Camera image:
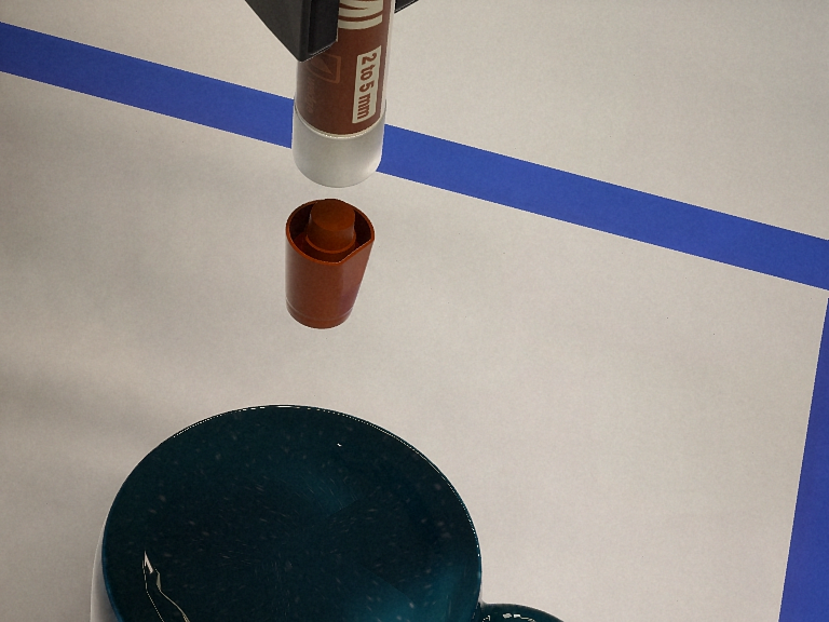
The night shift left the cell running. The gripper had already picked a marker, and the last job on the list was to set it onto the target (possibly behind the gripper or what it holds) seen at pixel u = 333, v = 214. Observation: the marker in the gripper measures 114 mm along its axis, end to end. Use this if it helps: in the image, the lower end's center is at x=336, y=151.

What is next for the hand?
Tilt the marker's top 2.9° right and 9.4° farther from the camera, pivoting on its lower end. Move the marker 1 mm right and 2 mm farther from the camera. Then slide it straight on.
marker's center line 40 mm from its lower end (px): x=345, y=22
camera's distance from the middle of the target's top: 45.9 cm
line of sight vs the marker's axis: 36.2°
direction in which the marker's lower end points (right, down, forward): [-0.07, 0.53, 0.84]
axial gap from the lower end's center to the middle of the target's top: 20 mm
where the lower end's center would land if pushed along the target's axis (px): x=325, y=221
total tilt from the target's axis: 9.8°
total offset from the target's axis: 3 mm
